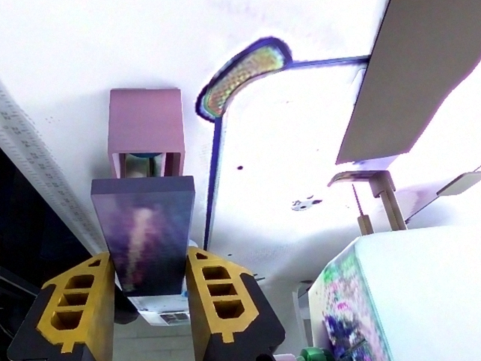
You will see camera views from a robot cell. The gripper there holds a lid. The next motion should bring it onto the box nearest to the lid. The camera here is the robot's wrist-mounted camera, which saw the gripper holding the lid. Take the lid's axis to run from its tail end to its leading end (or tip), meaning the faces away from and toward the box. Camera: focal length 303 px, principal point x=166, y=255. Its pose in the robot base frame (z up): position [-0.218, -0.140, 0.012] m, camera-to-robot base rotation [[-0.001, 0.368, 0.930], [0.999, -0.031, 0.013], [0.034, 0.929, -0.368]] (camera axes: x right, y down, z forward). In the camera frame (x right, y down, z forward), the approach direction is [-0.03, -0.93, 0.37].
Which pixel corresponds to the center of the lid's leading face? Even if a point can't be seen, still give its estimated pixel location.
x=149, y=246
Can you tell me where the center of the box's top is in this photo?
x=149, y=207
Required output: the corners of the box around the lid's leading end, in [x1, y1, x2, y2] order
[91, 175, 193, 286]
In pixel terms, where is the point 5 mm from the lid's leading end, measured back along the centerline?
x=149, y=255
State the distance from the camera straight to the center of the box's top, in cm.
17.3 cm
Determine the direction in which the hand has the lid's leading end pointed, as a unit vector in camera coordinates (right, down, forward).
[-0.05, -0.88, 0.48]
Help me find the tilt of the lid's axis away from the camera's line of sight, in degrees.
60°
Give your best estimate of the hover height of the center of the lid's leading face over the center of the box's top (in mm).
28.3 mm
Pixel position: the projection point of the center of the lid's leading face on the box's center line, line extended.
x=150, y=254
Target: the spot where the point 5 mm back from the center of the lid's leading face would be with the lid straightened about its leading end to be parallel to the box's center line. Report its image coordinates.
x=149, y=255
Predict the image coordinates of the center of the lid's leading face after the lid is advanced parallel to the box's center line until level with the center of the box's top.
x=148, y=197
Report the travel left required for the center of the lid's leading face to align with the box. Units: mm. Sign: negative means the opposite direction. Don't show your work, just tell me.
-0.4
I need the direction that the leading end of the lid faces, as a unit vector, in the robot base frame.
[0.12, -0.02, -0.99]
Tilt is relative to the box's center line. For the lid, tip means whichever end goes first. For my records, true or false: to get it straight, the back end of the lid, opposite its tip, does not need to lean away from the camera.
False
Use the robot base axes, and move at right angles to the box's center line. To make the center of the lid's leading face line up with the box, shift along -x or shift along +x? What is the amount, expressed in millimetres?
+x, 10.3 mm
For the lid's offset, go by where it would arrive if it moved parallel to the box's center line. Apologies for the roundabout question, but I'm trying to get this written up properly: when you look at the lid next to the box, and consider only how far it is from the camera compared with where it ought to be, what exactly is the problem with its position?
It's too close to the camera
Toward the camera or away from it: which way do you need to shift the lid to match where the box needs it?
Away
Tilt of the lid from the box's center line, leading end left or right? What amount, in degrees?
left, 1°
